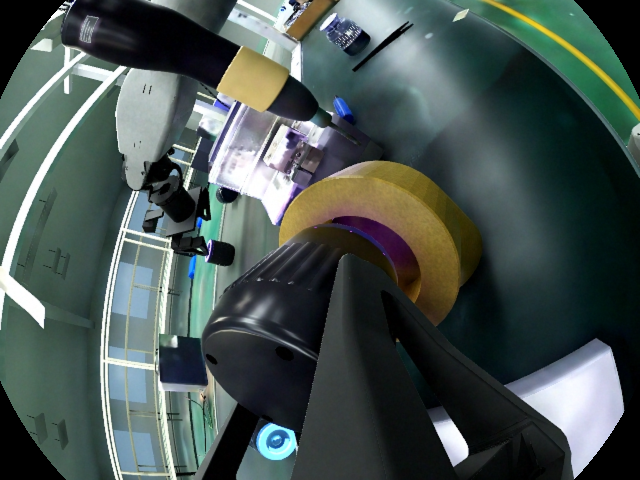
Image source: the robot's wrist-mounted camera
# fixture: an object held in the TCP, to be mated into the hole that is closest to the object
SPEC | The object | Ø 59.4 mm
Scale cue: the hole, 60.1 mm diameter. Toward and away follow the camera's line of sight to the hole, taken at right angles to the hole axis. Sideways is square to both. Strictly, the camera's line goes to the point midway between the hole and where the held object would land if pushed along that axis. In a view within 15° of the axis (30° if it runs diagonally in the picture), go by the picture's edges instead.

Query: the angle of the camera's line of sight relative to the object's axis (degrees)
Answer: 34 degrees
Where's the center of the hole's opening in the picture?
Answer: (358, 275)
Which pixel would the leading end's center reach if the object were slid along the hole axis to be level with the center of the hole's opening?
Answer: (343, 272)
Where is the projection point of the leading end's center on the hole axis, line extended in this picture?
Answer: (352, 284)
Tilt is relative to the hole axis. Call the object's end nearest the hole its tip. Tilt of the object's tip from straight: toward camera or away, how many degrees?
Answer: Away, 12°
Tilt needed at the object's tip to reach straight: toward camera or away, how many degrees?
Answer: Toward, 12°
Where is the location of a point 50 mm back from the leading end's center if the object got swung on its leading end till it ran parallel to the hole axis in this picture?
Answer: (270, 361)
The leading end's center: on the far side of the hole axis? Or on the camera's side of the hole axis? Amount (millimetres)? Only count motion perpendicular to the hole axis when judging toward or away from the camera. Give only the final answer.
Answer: Far side, 4 mm
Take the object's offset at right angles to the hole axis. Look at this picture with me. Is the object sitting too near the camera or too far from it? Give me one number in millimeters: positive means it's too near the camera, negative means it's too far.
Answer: -4 mm
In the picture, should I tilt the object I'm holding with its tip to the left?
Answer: No
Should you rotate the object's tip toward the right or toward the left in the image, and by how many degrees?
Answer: Toward the right, 6°
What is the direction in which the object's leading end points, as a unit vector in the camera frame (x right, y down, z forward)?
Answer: [0.31, -0.35, 0.89]
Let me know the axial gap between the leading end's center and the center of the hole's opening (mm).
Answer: 8 mm
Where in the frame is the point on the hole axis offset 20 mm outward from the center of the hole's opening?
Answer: (341, 301)
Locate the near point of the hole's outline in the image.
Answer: (391, 229)
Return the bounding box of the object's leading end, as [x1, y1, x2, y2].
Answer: [281, 222, 397, 327]
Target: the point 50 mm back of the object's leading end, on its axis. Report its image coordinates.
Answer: (293, 359)
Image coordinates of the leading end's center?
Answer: (336, 281)
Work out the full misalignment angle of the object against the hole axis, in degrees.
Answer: 13 degrees
